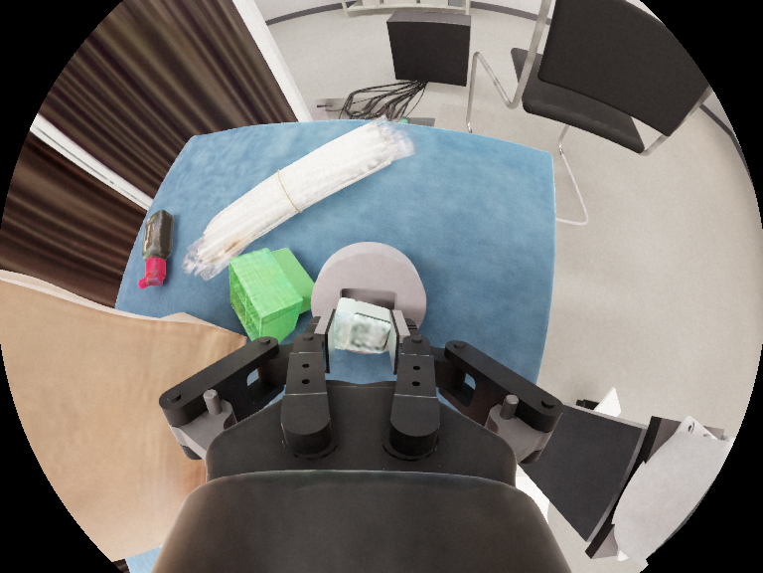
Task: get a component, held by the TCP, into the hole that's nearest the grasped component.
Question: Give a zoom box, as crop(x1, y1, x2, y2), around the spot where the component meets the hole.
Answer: crop(300, 240, 440, 380)
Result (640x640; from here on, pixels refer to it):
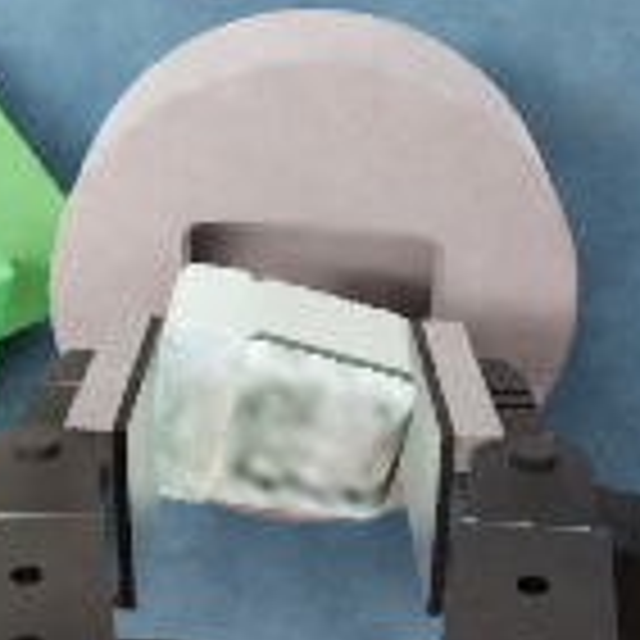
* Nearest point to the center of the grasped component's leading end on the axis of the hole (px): x=313, y=360
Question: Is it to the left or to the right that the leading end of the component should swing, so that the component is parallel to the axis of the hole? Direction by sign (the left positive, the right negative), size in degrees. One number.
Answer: 0
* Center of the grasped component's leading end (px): x=281, y=360
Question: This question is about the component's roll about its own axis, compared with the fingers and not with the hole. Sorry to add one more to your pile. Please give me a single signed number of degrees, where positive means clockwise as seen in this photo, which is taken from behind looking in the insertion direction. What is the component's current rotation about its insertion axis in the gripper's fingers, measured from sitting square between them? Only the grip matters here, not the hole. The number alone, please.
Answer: 11
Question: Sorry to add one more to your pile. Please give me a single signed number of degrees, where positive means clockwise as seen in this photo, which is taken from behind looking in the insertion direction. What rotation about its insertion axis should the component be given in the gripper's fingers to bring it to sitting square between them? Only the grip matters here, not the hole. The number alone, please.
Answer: -11
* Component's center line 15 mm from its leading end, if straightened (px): x=279, y=423
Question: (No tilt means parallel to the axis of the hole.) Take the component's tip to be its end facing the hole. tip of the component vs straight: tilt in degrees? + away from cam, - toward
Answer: +4°
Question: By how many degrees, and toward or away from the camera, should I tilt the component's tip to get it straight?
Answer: 4 degrees, toward the camera.
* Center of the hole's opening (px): x=313, y=315
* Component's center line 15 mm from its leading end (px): x=280, y=416
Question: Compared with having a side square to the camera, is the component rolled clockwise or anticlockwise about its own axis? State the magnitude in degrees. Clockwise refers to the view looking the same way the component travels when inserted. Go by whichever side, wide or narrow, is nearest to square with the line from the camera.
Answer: Clockwise, 11 deg
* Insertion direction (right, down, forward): [-0.04, -0.42, 0.91]
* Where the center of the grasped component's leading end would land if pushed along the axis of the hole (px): x=283, y=315
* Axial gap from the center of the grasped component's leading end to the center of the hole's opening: 12.5 mm
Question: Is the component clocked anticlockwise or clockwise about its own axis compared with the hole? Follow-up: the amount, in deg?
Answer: Clockwise, 12 deg
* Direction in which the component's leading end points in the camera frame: [-0.05, -0.36, 0.93]
